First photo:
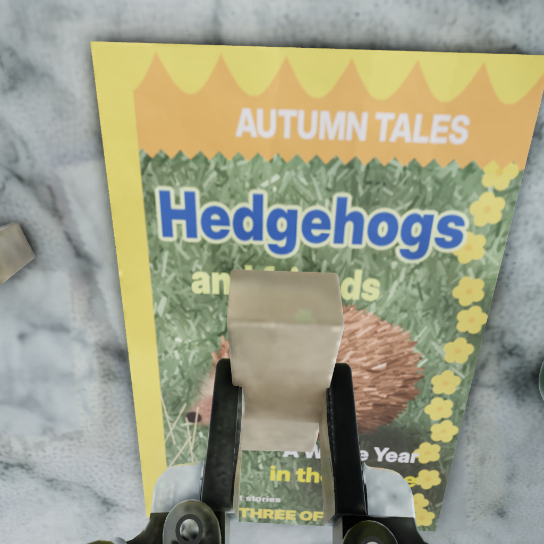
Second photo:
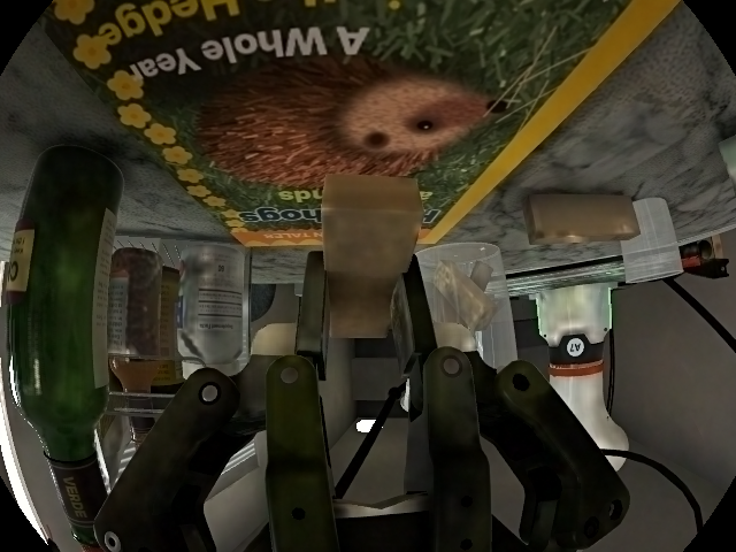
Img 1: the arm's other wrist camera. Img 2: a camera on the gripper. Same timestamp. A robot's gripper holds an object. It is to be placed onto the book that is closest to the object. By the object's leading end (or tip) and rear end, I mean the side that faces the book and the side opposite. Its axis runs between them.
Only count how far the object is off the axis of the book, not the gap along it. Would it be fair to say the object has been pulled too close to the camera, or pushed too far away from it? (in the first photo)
pulled
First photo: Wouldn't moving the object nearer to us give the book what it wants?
No
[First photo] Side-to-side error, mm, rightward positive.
-7 mm
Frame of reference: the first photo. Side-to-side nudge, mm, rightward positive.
7 mm
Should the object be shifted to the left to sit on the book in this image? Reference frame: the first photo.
No
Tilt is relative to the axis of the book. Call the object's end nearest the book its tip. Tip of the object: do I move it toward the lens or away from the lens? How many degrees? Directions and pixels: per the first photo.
Away from the lens, 26°
